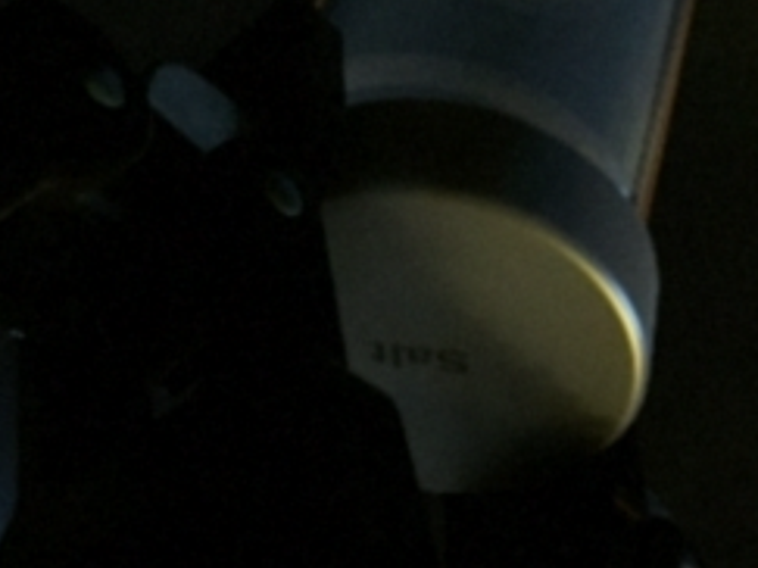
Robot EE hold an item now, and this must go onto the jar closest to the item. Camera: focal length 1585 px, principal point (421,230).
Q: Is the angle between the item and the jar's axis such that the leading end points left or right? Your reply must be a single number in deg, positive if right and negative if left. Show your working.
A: Leading end at (443,264)
10 mm back along its center line: (425,333)
If it were straight, that would be at (420,332)
The difference has a component of 5.6 px right
At about 10.04 px/mm, that's 5.6 / 10.04 = 0.6 mm
Its rear end leans asin(0.6 / 10) = 3° that way, so its leading end points left
=> -3
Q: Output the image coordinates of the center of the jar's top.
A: (432,232)
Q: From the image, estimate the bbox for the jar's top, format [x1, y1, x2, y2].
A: [245, 74, 629, 369]
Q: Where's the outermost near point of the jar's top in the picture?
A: (481,86)
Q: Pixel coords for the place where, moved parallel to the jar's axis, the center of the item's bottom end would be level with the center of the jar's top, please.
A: (451,239)
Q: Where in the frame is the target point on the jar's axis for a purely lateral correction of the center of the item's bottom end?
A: (423,257)
